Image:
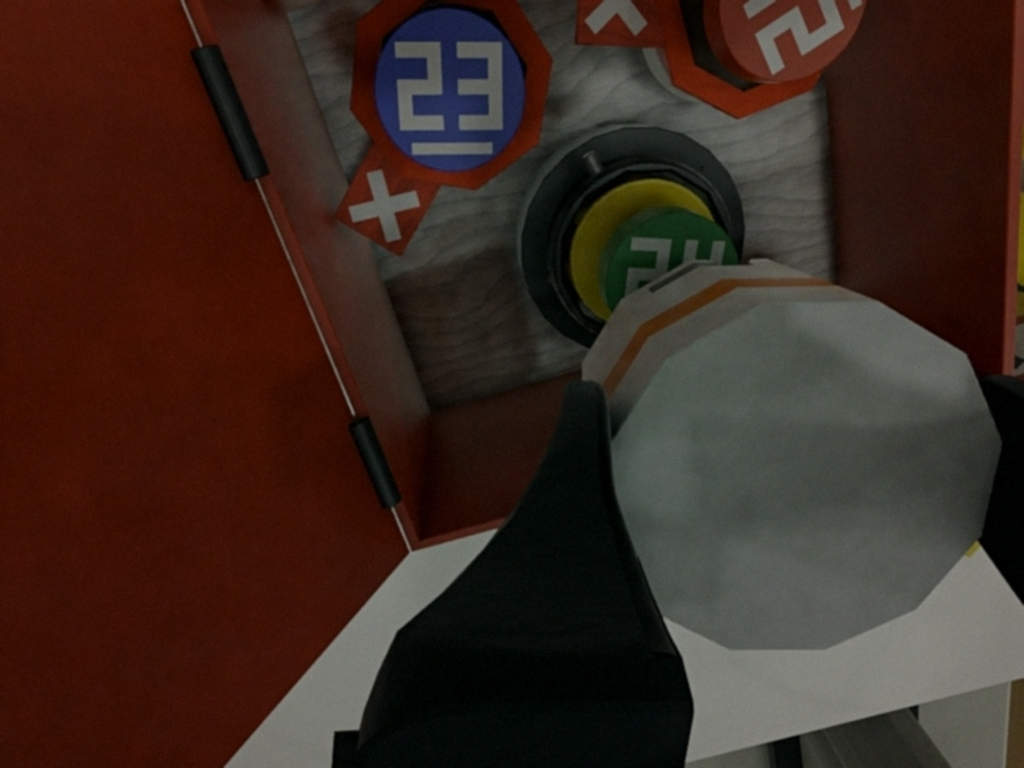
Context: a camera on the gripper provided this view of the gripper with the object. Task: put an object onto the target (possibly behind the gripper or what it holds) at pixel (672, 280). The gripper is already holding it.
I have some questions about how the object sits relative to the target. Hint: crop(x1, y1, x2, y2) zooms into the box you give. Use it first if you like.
crop(410, 230, 860, 680)
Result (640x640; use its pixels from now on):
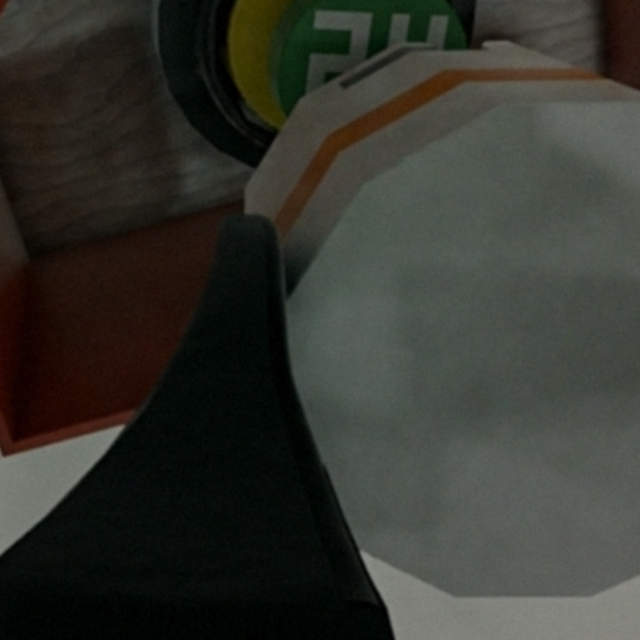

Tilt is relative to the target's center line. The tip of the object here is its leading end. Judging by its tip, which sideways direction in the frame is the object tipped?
Right

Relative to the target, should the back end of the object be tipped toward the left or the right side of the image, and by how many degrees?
Toward the right side, 5 degrees

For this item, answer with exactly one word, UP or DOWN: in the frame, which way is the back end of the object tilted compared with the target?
UP

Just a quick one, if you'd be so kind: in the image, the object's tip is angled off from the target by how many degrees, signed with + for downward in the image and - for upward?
+5°

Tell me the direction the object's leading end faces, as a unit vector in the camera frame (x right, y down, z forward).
[0.02, -0.31, 0.95]

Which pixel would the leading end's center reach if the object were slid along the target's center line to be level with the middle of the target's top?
(397, 190)

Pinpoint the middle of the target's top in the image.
(373, 72)

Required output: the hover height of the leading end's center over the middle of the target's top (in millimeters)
20 mm

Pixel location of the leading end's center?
(436, 235)

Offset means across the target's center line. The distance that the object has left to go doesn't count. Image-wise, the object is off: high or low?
Low

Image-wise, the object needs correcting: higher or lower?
Higher

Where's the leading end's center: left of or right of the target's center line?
Right

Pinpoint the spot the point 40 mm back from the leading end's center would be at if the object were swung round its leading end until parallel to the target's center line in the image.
(551, 368)

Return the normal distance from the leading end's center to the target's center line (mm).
23 mm
